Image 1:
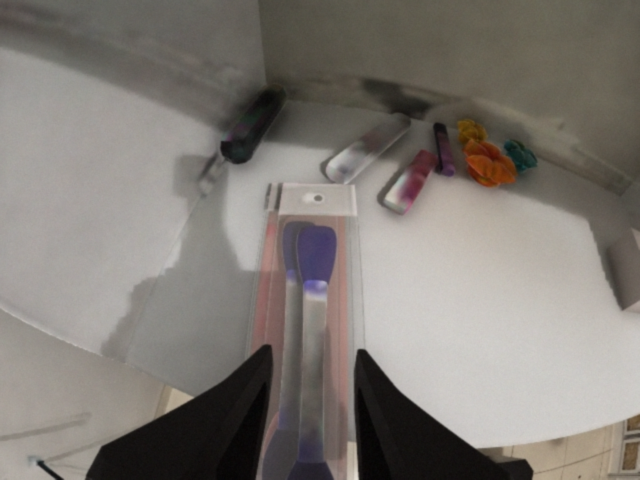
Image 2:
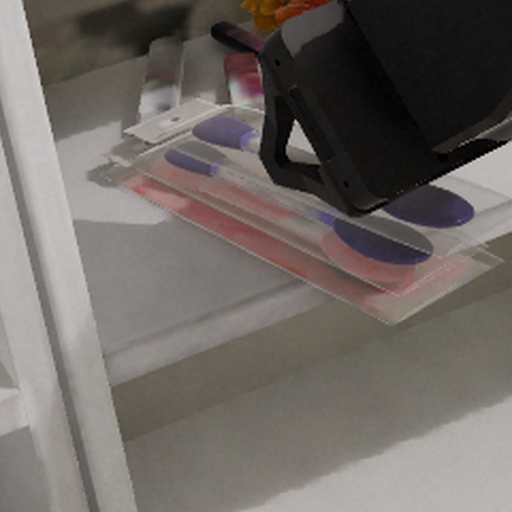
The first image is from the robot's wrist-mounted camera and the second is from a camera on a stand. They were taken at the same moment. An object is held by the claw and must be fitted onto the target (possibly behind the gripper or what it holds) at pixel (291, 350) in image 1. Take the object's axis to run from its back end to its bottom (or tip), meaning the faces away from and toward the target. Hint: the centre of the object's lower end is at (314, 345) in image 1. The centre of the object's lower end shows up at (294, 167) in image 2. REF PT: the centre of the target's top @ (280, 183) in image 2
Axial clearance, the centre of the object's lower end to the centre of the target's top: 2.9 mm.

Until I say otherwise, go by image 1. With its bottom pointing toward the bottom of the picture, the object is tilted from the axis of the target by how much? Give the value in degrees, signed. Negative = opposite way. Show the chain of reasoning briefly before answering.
Bottom at (314, 345)
10 mm back along its center line: (313, 340)
If it were straight, that would be at (313, 340)
The difference has a component of 0.5 px toward the top of the picture
At about 2.38 px/mm, that's 0.5 / 2.38 = 0.2 mm
Its back end leans asin(0.2 / 10) = 1° that way, so its bottom points toward the bottom of the picture
=> +1
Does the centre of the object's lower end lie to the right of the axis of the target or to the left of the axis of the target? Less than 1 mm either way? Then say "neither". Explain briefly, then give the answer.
Bottom at (314, 345), target at (291, 350)
Gap along the axis ≈ 2.9 mm
Pushed straight on, it lands at (314, 346)
Its miss has a component of 22.1 px to the right
Scale that way ≈ 2.24 px/mm
Offset = 22.1 / 2.24 = 9.9 mm
=> Right
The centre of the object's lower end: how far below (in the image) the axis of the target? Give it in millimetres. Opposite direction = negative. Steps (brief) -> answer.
Bottom at (314, 345), target at (291, 350)
Gap along the axis ≈ 2.9 mm
Pushed straight on, it lands at (314, 346)
Its miss has a component of 4.5 px toward the top of the picture
Scale that way ≈ 2.16 px/mm
Offset = 4.5 / 2.16 = 2.1 mm
=> -2.1
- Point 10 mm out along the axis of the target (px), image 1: (289, 346)
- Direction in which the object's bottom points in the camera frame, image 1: [-0.01, 0.56, 0.83]
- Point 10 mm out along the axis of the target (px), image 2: (277, 162)
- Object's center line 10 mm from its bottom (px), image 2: (290, 145)
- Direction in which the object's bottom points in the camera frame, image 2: [0.22, 0.92, 0.34]
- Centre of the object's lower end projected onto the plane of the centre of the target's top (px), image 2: (295, 173)
